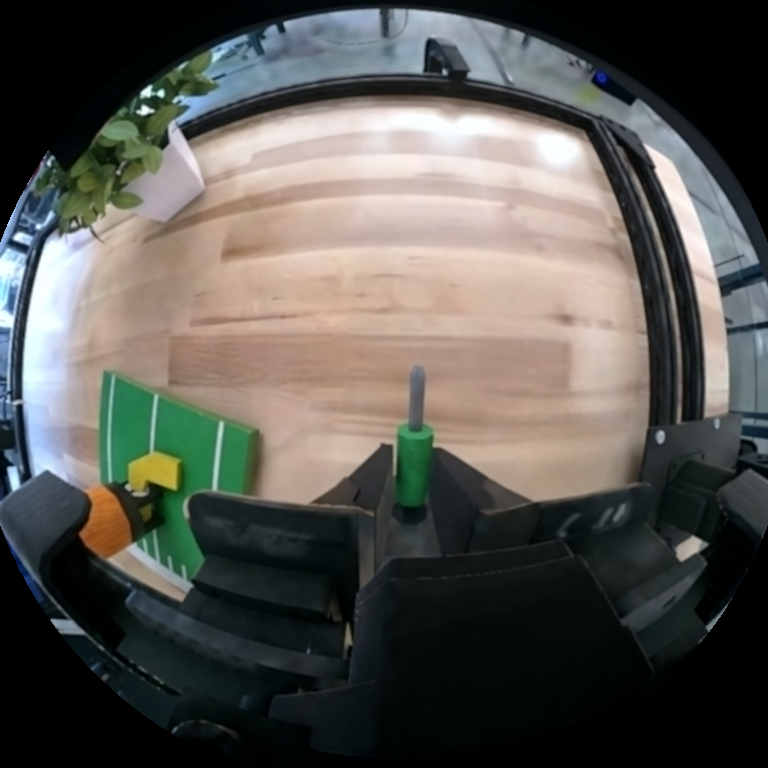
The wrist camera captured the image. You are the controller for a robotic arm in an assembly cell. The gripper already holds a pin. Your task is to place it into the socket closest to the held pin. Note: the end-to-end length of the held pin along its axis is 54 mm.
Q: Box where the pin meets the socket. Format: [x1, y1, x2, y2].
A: [300, 380, 490, 570]
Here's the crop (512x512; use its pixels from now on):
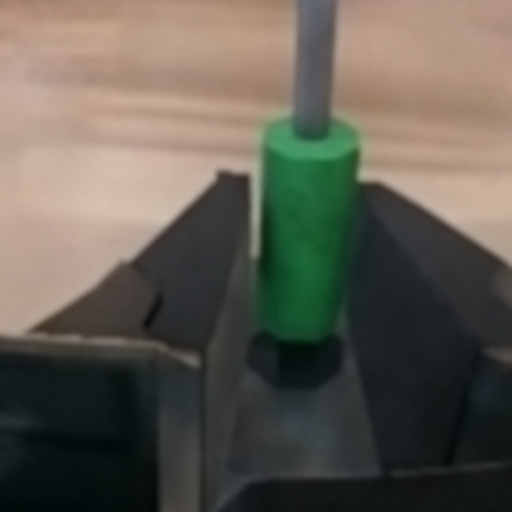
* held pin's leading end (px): (299, 313)
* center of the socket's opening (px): (296, 353)
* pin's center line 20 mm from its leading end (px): (307, 202)
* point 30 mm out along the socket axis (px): (305, 205)
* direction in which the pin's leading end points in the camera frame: [-0.01, 0.95, 0.30]
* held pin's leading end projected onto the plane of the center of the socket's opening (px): (297, 340)
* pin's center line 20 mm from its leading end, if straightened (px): (304, 213)
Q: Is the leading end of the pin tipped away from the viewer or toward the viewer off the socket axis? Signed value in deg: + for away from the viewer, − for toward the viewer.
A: -7
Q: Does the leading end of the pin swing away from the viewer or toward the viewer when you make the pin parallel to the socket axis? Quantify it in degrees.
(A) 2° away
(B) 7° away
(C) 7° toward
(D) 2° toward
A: B
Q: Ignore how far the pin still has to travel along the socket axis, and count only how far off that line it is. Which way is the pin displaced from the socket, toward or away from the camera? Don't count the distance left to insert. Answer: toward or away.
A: away
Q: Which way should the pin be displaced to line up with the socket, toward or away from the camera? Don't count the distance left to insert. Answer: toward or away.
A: toward
